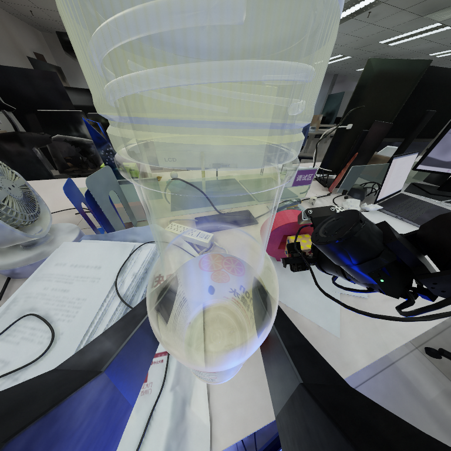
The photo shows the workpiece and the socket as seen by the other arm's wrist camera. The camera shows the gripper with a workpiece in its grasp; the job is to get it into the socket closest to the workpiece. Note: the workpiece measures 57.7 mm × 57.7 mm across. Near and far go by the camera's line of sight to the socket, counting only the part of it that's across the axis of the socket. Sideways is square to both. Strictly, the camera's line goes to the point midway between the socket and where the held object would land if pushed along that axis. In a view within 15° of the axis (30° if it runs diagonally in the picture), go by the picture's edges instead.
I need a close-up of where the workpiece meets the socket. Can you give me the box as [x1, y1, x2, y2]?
[250, 200, 350, 300]
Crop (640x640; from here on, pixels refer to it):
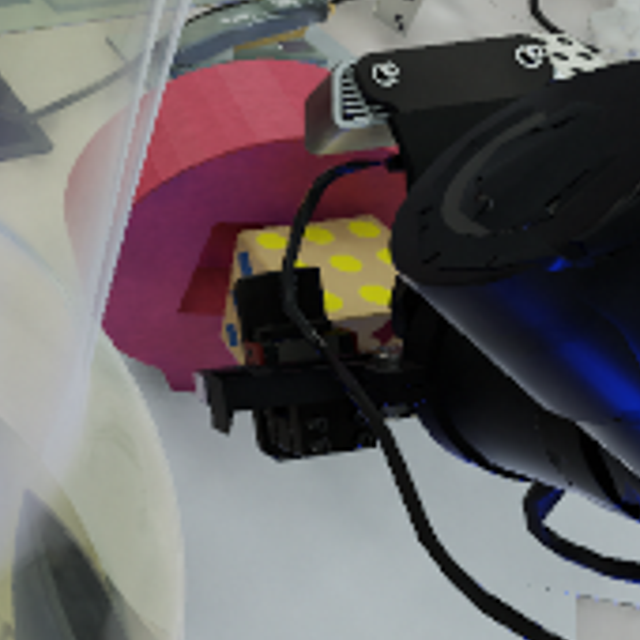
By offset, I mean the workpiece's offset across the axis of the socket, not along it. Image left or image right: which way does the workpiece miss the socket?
Image right
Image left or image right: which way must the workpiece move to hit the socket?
Image left
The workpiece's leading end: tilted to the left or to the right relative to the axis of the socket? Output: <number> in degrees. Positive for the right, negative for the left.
-10
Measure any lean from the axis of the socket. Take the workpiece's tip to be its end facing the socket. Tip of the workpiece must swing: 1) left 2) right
2
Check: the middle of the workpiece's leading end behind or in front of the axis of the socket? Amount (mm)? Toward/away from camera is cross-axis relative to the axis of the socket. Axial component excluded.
Can't tell exactly from this view: somewhere between 7.0 mm in front and 5.0 mm behind. I'd look again from closer, or from another side.
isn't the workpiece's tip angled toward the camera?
no
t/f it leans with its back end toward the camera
true
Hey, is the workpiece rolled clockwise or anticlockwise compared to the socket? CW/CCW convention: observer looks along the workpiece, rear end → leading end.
Anticlockwise
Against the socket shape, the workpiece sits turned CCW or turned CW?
CCW
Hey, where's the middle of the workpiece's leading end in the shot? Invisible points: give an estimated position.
(293, 277)
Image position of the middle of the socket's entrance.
(260, 272)
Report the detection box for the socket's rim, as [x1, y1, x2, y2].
[176, 222, 352, 317]
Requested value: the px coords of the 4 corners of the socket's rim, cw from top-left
(214, 222), (352, 226), (301, 317), (176, 313)
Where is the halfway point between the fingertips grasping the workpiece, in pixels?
(316, 318)
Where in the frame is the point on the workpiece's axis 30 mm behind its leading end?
(333, 323)
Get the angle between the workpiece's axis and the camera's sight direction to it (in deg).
48°
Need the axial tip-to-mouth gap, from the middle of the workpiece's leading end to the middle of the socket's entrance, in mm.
10.0 mm
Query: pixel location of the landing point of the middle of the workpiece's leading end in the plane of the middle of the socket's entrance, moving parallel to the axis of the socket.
(284, 260)
